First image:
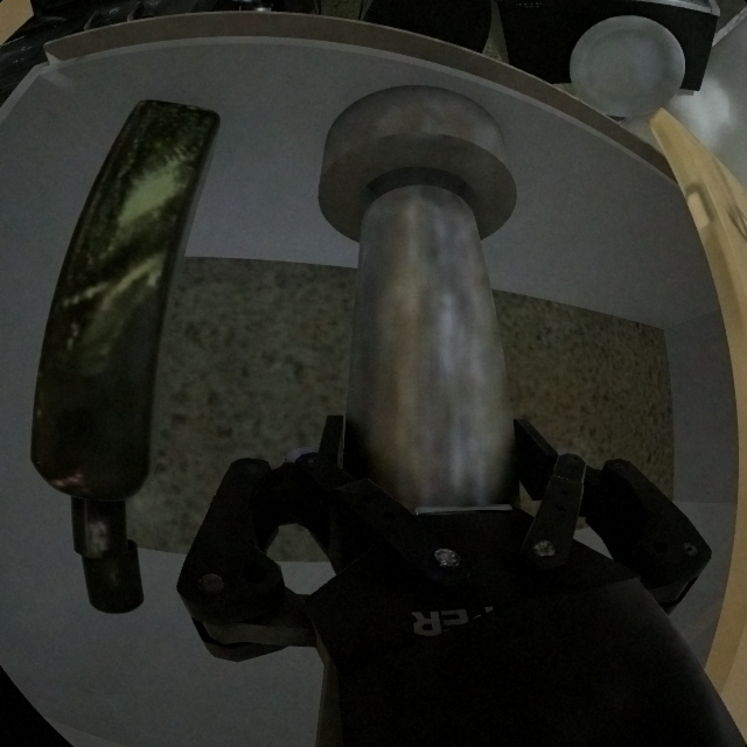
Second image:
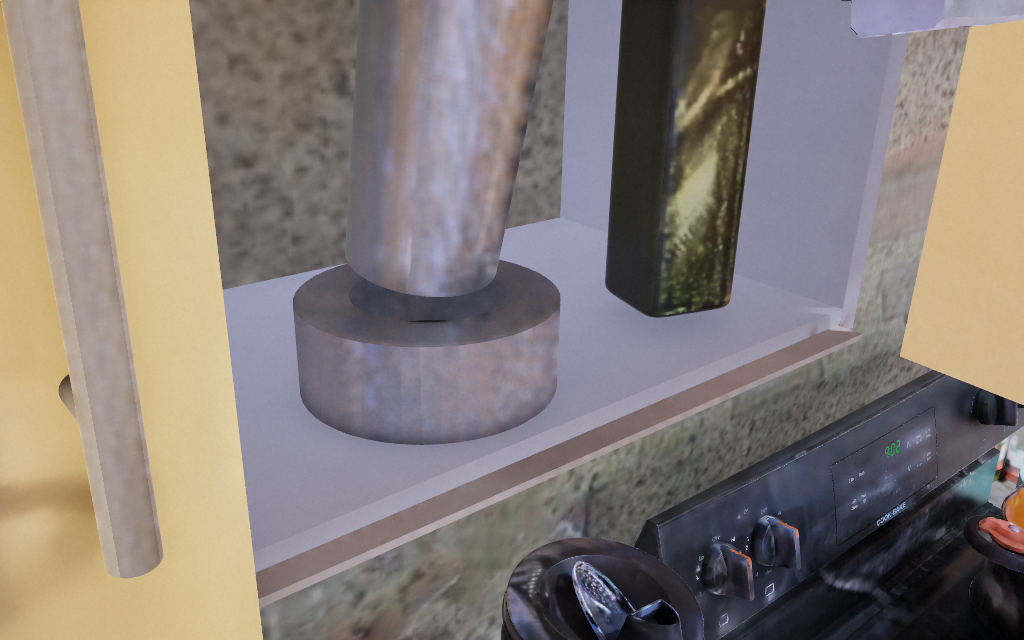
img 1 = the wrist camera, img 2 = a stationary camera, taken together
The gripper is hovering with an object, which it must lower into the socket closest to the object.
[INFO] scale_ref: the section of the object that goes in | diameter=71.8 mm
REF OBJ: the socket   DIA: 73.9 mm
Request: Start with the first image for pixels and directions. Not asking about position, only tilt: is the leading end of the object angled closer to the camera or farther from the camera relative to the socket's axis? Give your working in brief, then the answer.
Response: If it were straight, the object would be seen about 56° from end-on
It's seen about 45° from end-on
Its tail end leans 56 - 45 = 11° closer to the camera, so its leading end points farther from the camera
Answer: farther
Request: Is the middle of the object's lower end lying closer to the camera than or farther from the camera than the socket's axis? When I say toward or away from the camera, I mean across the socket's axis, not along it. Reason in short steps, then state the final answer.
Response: The first image: leading end at (418, 228), socket at (417, 206)
The second image: leading end at (421, 261), socket at (428, 292)
Let g be the gap along the axis, d the offset away from the first image's camera, and s the offset to the right in the first image
s ≈ -0.1 mm
In the first image it looks 14.0 mm out along the axis: 0.79 g + 0.61 d = 14.0
In the second image it looks -3.0 mm across the axis (right is positive): -0.81 d - 0.58 s = -3.0
Solving: g = 14.8 mm, d = 3.8 mm
Answer: farther
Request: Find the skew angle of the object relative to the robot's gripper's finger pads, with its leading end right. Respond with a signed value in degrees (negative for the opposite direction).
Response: -1
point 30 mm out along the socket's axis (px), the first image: (419, 245)
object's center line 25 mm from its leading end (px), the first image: (420, 258)
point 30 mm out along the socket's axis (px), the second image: (427, 230)
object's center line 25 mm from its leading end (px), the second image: (428, 211)
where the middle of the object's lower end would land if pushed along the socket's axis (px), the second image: (422, 290)
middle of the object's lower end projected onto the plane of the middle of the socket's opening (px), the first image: (417, 209)
